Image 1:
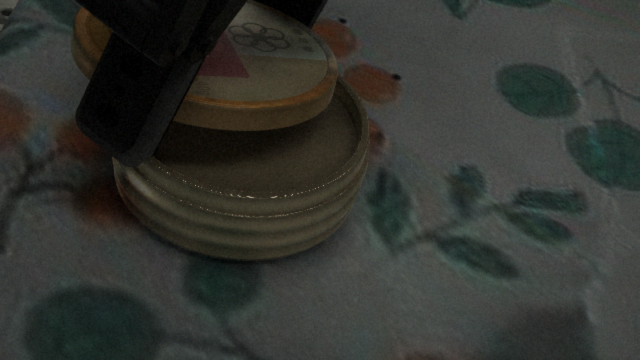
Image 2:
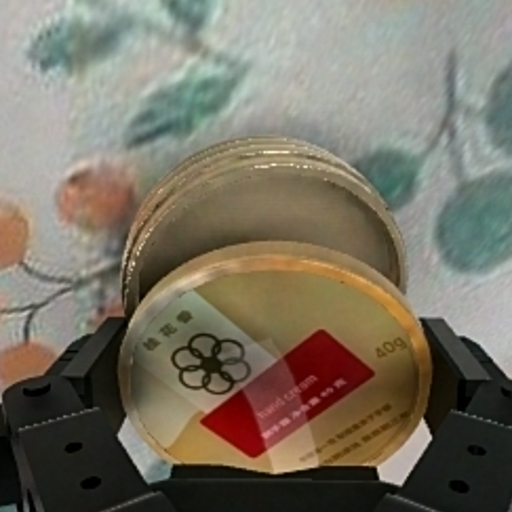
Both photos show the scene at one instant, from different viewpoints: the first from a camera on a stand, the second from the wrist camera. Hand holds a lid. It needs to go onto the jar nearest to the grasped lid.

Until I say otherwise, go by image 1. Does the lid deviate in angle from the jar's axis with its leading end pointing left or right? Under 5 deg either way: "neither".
neither
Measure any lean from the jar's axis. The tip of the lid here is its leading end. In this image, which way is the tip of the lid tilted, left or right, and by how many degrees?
Left, 4 degrees
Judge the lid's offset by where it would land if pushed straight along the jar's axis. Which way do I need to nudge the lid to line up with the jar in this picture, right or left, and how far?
Right, 13 mm
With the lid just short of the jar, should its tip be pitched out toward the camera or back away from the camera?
Back away from the camera
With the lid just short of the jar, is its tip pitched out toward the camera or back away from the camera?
Out toward the camera
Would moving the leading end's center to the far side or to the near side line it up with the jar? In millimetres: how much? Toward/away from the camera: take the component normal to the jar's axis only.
Near side, 8 mm
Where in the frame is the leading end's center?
(204, 63)
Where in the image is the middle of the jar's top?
(245, 110)
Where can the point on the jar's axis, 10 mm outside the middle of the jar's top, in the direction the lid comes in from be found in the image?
(249, 83)
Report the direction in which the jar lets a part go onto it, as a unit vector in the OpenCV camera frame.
[-0.16, 0.73, 0.66]
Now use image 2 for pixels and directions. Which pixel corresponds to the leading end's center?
(274, 371)
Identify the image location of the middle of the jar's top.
(272, 300)
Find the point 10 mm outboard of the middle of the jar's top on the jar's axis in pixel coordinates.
(281, 323)
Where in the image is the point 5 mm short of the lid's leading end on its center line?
(274, 385)
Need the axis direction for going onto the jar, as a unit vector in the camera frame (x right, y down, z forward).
[-0.18, -0.43, 0.88]
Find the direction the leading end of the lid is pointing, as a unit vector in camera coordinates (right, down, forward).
[0.01, -0.47, 0.88]
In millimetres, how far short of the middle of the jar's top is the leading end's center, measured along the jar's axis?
8 mm
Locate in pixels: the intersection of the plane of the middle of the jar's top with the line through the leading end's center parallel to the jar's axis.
(268, 350)
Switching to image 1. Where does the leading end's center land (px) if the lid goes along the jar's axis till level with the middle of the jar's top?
(201, 87)
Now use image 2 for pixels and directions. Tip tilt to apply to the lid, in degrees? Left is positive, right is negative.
+11°
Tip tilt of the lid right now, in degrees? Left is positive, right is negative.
-11°
